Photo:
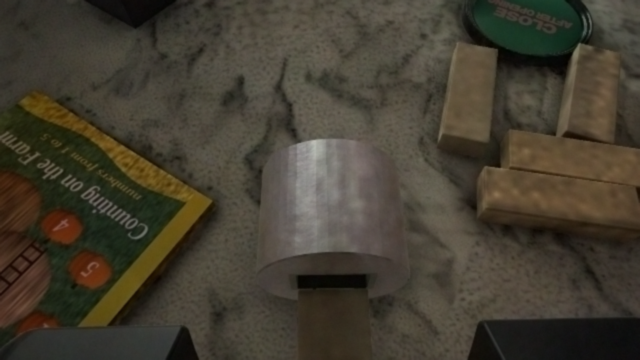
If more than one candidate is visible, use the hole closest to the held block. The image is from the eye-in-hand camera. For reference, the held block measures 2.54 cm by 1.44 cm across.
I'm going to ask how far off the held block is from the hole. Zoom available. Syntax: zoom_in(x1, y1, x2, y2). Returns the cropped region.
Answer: zoom_in(270, 220, 410, 360)
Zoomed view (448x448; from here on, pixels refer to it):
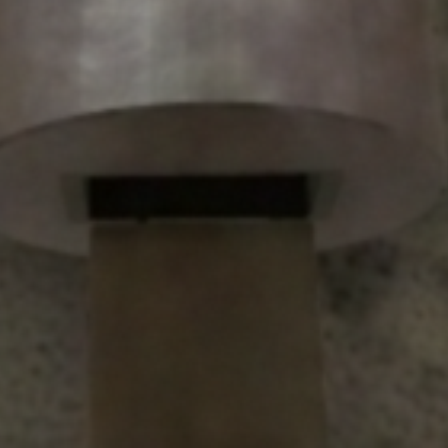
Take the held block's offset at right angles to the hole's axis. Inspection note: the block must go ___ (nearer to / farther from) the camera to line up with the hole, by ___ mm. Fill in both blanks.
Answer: Nearer to, 2.7 mm
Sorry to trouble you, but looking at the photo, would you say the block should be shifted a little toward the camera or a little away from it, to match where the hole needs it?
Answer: toward
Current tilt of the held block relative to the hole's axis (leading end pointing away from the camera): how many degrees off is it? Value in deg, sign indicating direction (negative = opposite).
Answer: 1
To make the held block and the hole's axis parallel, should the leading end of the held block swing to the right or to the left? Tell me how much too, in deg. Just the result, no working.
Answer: 0°
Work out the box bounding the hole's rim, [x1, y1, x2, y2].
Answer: [81, 173, 323, 220]
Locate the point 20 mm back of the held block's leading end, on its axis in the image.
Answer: (207, 418)
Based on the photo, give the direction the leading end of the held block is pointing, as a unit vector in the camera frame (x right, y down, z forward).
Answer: [-0.01, -0.85, 0.52]
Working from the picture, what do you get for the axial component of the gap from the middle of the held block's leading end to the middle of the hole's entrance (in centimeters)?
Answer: 0.39 cm
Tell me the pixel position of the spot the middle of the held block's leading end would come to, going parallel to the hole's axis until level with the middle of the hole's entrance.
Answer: (201, 205)
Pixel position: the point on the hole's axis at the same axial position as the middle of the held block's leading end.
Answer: (201, 231)
